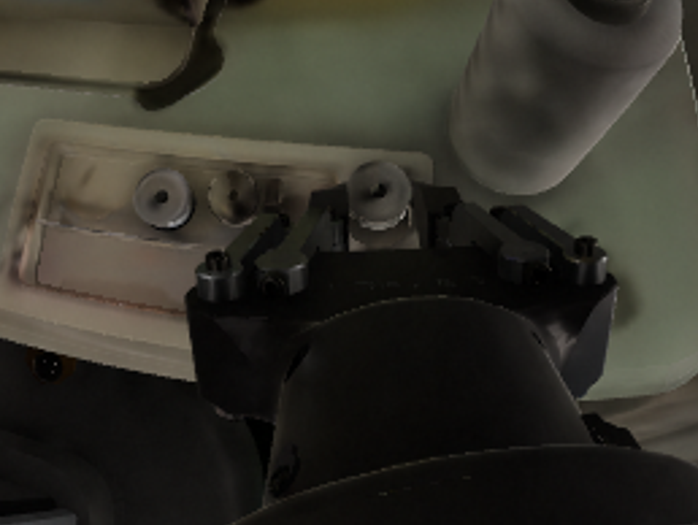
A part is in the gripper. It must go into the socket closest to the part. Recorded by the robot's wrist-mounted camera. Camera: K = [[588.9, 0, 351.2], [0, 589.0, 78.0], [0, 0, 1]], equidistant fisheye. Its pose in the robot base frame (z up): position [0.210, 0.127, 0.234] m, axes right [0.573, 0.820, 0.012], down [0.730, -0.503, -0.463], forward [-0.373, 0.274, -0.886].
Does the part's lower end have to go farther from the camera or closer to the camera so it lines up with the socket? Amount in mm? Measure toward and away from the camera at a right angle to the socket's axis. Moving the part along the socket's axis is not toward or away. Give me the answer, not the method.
closer, 6.1 mm

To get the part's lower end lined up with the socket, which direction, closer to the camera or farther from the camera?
closer

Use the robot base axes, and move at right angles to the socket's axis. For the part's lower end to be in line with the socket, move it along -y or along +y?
-y

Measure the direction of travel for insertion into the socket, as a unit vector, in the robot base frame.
[0.00, 0.00, -1.00]

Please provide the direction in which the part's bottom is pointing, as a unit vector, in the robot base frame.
[0.03, 0.00, -1.00]

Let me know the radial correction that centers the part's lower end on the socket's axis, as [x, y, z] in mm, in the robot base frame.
[5.0, -3.7, 0.0]

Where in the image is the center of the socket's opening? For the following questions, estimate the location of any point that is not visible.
[377, 214]

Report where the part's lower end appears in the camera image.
[377, 199]

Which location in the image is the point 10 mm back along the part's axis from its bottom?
[378, 191]

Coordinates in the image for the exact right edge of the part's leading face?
[408, 205]

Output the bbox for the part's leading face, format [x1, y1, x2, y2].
[346, 170, 408, 229]

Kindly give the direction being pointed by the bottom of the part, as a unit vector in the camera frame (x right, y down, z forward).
[0.01, 0.49, 0.87]

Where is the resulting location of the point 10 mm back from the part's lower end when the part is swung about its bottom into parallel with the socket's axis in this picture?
[378, 192]
